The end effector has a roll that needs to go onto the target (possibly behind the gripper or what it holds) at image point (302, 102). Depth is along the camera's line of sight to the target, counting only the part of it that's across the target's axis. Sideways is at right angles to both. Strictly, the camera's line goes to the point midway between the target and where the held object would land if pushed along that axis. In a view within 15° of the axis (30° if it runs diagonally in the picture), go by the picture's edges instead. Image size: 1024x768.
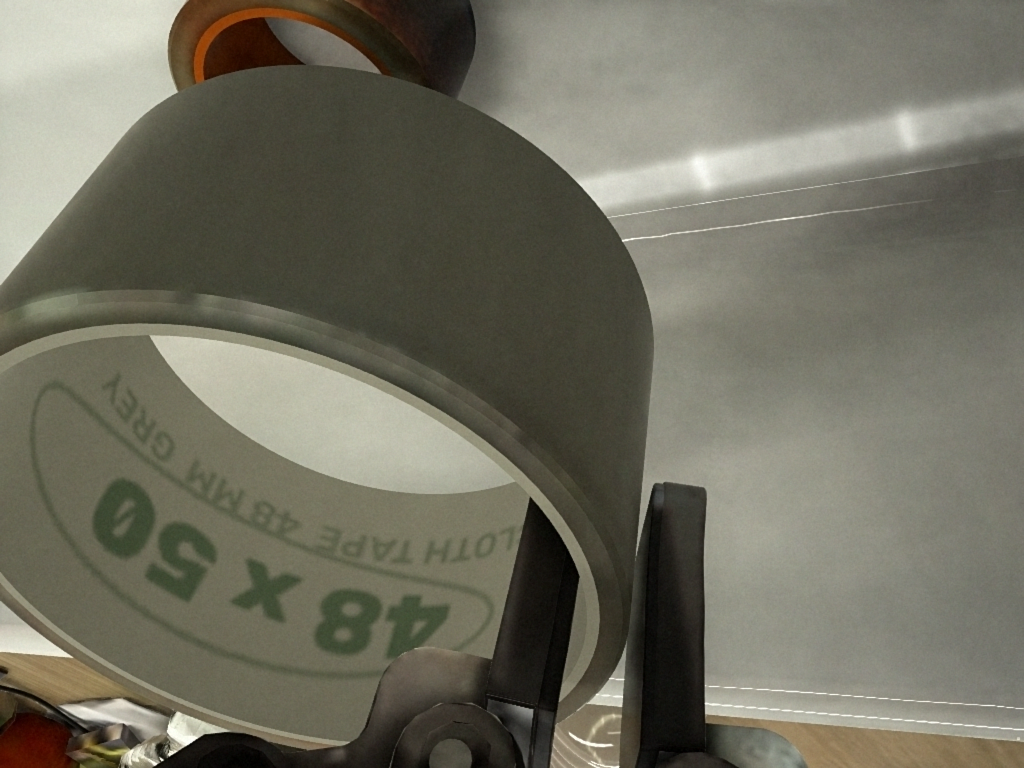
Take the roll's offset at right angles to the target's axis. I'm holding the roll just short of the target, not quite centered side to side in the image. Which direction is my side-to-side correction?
Leftward.
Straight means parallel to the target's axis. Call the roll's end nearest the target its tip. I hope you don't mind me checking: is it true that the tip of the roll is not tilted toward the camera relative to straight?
Yes
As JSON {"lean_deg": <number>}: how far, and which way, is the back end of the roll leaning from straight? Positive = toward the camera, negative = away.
{"lean_deg": 14}
